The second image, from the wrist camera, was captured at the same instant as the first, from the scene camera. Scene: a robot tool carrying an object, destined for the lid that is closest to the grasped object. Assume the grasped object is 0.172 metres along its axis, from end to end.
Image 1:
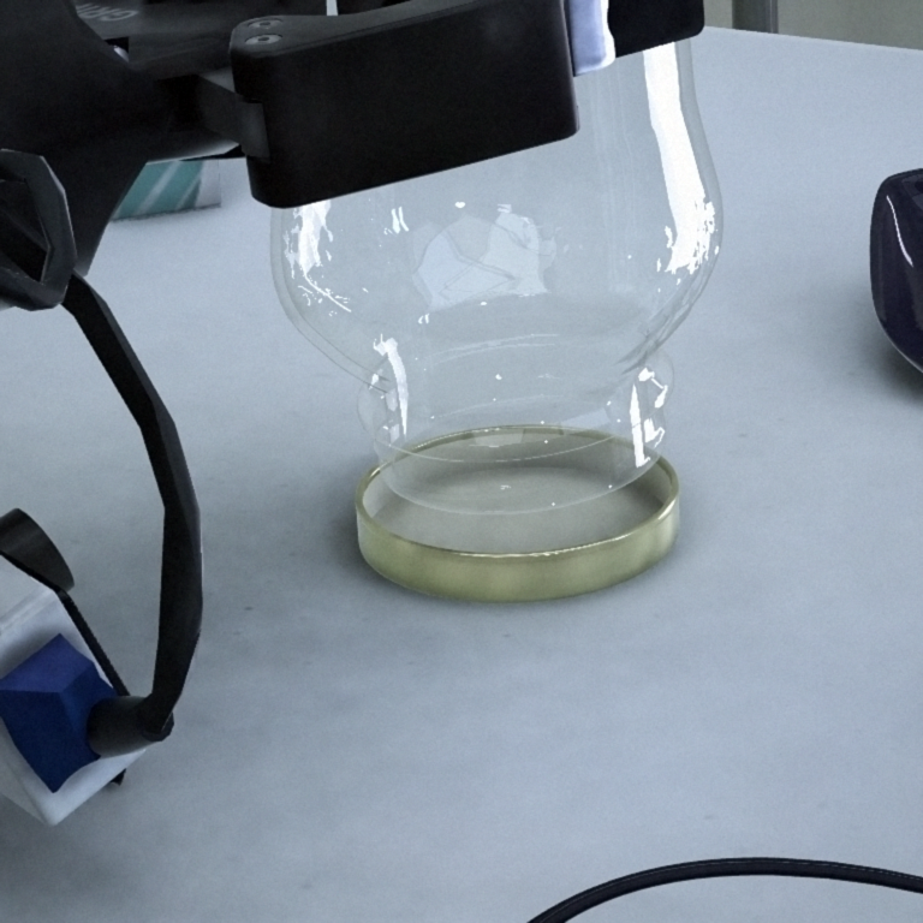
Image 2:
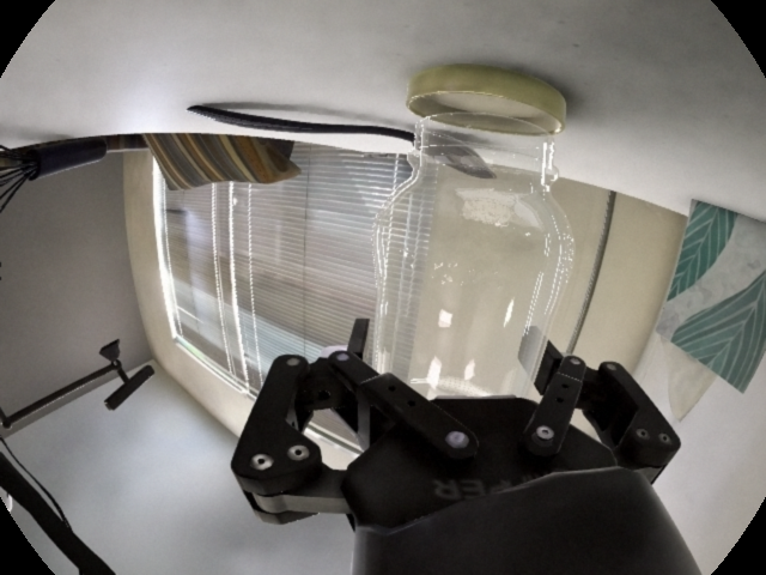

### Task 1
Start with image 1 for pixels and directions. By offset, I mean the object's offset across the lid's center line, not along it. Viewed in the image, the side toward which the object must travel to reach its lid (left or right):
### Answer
Left

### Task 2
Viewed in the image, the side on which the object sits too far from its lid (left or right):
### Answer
Right

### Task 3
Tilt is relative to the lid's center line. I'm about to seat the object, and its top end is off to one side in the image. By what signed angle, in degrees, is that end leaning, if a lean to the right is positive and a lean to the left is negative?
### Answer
-4°

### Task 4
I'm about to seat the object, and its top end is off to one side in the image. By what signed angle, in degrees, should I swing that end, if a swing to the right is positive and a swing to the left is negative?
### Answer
4°

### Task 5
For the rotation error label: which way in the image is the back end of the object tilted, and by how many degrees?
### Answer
Left, 4°

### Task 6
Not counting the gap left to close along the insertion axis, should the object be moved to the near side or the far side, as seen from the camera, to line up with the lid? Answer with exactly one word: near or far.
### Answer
near
